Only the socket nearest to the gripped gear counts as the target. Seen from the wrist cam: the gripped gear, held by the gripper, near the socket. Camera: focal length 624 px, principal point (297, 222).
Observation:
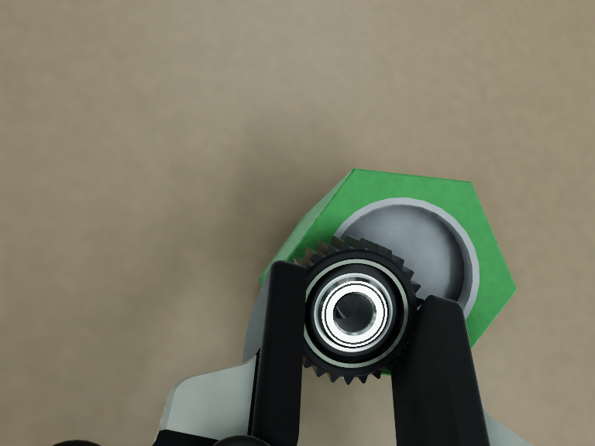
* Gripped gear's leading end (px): (341, 301)
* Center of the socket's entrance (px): (400, 275)
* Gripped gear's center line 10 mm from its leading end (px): (352, 311)
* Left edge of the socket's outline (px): (328, 275)
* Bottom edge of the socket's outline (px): (400, 347)
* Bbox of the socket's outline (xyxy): [328, 204, 472, 347]
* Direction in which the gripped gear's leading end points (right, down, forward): [-0.14, -0.09, 0.99]
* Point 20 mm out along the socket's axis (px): (415, 288)
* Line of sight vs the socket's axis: 10°
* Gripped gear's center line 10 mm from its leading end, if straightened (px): (344, 308)
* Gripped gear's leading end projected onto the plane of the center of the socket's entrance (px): (341, 299)
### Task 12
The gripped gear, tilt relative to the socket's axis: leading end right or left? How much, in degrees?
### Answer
10° left
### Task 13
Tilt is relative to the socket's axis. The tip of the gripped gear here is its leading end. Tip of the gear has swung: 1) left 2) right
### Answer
1
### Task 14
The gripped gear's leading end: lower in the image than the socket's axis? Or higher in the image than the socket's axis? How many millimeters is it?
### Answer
5.2 mm lower
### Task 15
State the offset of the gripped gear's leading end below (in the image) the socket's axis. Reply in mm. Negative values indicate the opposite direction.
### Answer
5.2
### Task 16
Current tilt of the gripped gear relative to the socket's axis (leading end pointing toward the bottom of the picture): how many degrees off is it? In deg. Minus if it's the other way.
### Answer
-3
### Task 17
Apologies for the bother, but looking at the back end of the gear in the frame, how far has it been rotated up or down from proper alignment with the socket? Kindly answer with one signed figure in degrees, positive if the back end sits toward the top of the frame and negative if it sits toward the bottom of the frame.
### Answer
-3°
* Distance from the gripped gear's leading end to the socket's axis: 13.8 mm
